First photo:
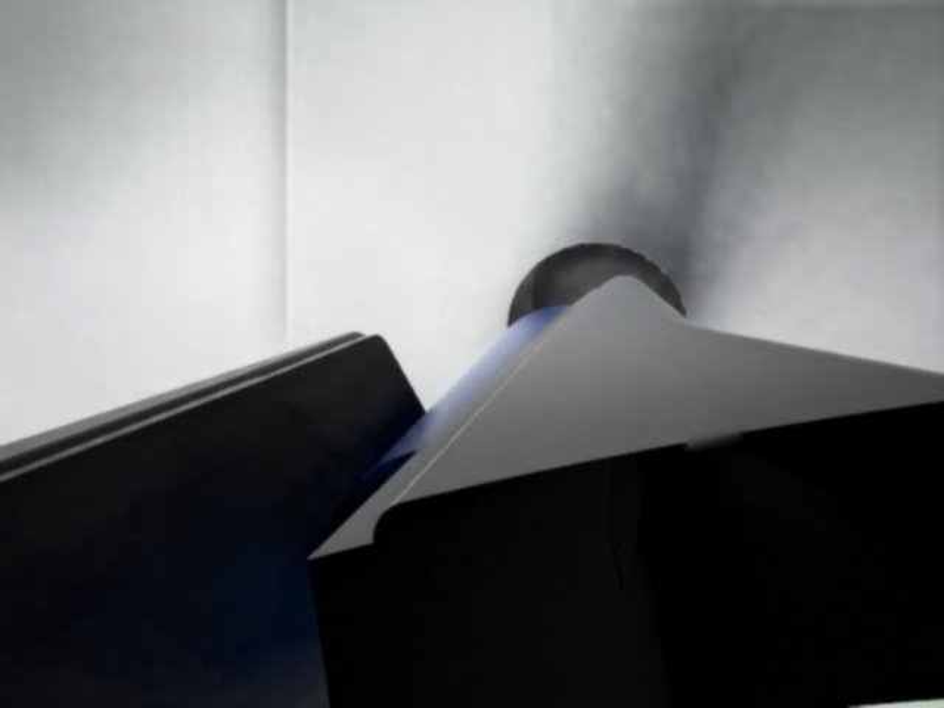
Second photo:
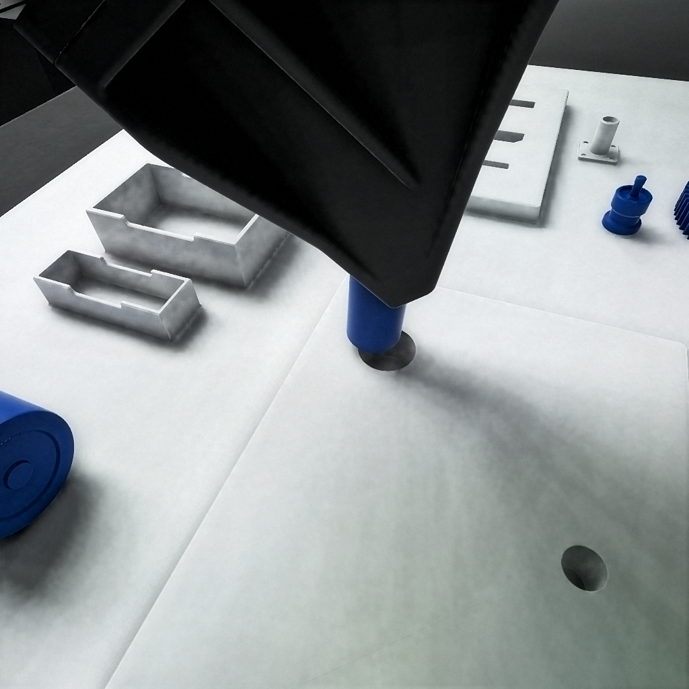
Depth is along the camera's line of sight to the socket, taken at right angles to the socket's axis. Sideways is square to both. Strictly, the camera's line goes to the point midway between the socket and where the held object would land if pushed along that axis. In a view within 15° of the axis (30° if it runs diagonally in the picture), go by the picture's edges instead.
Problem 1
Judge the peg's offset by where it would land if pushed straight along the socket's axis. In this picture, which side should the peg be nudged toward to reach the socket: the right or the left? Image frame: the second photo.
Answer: It should be nudged toward the right.

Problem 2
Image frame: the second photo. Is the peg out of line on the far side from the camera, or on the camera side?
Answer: On the far side from the camera, 3.3 mm.

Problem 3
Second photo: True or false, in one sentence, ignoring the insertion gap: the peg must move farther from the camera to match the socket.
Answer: False, it must not move farther from the camera.

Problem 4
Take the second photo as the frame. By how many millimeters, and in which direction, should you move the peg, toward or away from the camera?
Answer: 3.3 mm toward the camera

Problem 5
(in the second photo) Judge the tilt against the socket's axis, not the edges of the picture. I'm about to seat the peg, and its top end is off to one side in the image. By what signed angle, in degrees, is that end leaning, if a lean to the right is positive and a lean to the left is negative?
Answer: 4°

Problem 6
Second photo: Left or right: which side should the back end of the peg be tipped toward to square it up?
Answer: Left

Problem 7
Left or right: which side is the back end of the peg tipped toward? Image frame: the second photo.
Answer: Right

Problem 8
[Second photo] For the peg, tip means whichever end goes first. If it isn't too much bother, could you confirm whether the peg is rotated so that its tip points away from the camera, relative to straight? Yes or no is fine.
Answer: Yes
